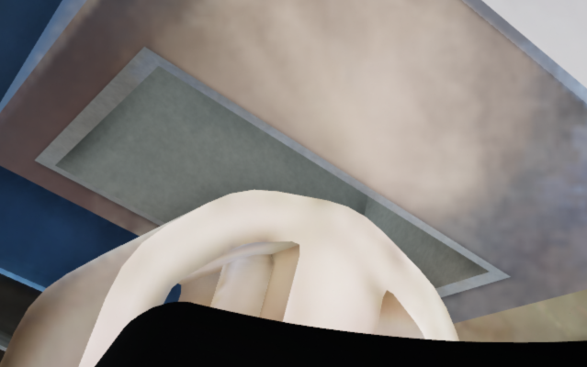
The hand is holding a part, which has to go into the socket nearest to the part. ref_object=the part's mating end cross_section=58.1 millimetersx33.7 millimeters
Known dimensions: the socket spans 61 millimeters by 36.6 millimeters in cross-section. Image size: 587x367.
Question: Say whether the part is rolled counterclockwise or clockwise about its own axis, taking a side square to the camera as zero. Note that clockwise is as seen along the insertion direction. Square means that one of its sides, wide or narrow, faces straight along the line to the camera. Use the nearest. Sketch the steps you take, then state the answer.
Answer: Across its leading end, its midline runs from [239, 210] to [335, 260]
Square to the camera, that would run from [231, 220] to [347, 251]
So it's rolled about 29° clockwise
Final answer: clockwise

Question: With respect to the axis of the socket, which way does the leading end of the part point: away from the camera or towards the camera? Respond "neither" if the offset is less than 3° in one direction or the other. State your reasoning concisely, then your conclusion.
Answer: If it were straight, the part would be seen about 62° from end-on
It's seen about 67° from end-on
Its back end leans 67 - 62 = 5° away from the camera, so its leading end points towards the camera
Final answer: towards

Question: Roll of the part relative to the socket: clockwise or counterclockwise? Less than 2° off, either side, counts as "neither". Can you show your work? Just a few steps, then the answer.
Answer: Across its leading end, its midline runs from [239, 210] to [335, 260]
Matched to the socket, that would run from [239, 210] to [335, 260]
So it's rolled about 0°
Final answer: neither
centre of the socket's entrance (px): [271, 218]
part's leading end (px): [289, 236]
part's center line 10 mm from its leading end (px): [272, 296]
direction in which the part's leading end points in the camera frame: [0.22, -0.83, 0.52]
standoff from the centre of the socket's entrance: 2.4 mm
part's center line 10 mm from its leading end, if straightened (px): [273, 294]
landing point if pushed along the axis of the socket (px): [292, 223]
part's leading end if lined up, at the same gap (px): [267, 231]
